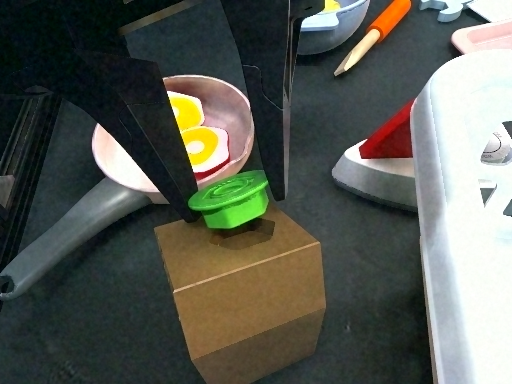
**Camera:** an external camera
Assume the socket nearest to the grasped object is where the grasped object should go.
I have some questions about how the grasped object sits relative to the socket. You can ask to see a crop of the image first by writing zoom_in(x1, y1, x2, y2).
zoom_in(160, 150, 280, 270)
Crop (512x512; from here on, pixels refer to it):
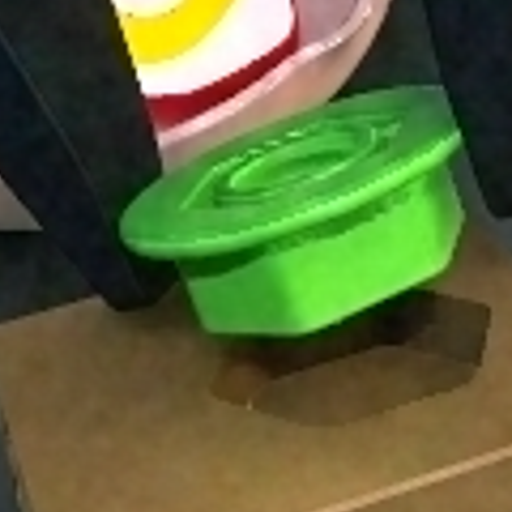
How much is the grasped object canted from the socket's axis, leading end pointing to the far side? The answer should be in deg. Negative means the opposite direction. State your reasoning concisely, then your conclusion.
If it were straight, the grasped object would be seen about 65° from end-on
It's seen about 72° from end-on
Its rear end leans 72 - 65 = 7° to the far side, so its leading end points to the near side
Answer: -7
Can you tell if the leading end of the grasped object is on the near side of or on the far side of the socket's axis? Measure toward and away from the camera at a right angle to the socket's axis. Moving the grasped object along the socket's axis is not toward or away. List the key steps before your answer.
Leading end at (337, 274), socket at (353, 349)
Gap along the axis ≈ 7.2 mm
Pushed straight in, it lands at (349, 341)
Its miss has a component of 8.1 px to the far side
Scale that way ≈ 4.8 px/mm
Offset = 8.1 / 4.8 = 1.7 mm
Answer: Far side
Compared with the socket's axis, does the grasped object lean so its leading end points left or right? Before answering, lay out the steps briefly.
Leading end at (337, 274)
10 mm back along its center line: (301, 178)
If it were straight, that would be at (320, 177)
The difference has a component of 18.8 px left
At about 10.83 px/mm, that's 18.8 / 10.83 = 1.7 mm
Its rear end leans asin(1.7 / 10) = 10° that way, so its leading end points right
Answer: Right
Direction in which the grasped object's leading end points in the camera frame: [0.32, 0.91, 0.28]
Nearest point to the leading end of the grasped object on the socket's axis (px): (341, 281)
